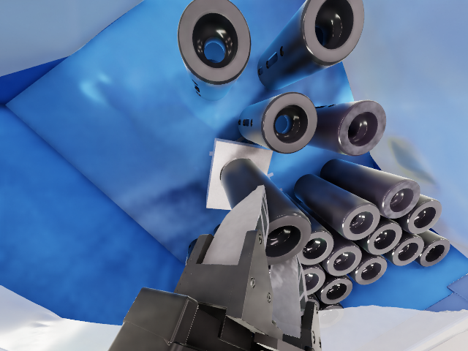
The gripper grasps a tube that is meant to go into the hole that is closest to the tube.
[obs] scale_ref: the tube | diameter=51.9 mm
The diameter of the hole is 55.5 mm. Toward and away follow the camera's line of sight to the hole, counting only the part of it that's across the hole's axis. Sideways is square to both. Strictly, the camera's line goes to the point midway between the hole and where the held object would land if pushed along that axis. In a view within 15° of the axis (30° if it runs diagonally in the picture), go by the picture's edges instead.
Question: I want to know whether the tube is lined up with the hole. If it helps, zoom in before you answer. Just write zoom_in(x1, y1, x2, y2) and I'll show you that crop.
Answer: zoom_in(170, 110, 320, 260)
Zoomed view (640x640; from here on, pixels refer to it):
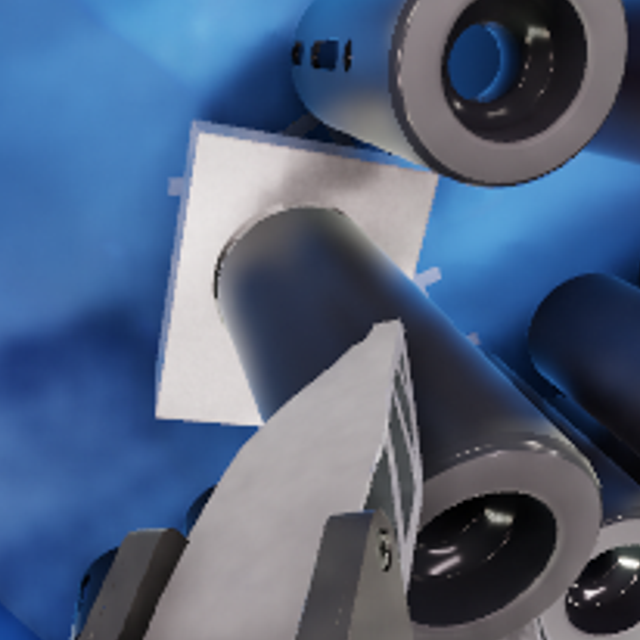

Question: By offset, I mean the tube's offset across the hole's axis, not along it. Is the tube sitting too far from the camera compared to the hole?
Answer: No

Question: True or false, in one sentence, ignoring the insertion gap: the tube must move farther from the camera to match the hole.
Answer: True, it must move farther from the camera.

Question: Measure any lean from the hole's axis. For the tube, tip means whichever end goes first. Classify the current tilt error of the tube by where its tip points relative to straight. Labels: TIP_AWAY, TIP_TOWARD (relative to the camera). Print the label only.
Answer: TIP_TOWARD

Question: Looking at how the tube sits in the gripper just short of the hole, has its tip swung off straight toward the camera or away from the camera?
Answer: Its tip has swung 9° toward the camera.

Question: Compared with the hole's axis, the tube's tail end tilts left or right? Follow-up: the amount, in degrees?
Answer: Right, 1 deg
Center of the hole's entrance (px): (297, 284)
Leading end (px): (298, 283)
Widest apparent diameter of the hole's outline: 170 px
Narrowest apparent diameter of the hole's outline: 157 px
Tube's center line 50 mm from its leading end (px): (353, 369)

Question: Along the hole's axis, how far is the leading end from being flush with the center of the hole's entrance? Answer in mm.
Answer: Unclear from this far: roughly 0 to 23 mm. A closer look would help.
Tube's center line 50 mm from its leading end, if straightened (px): (337, 348)
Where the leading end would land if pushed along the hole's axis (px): (293, 275)
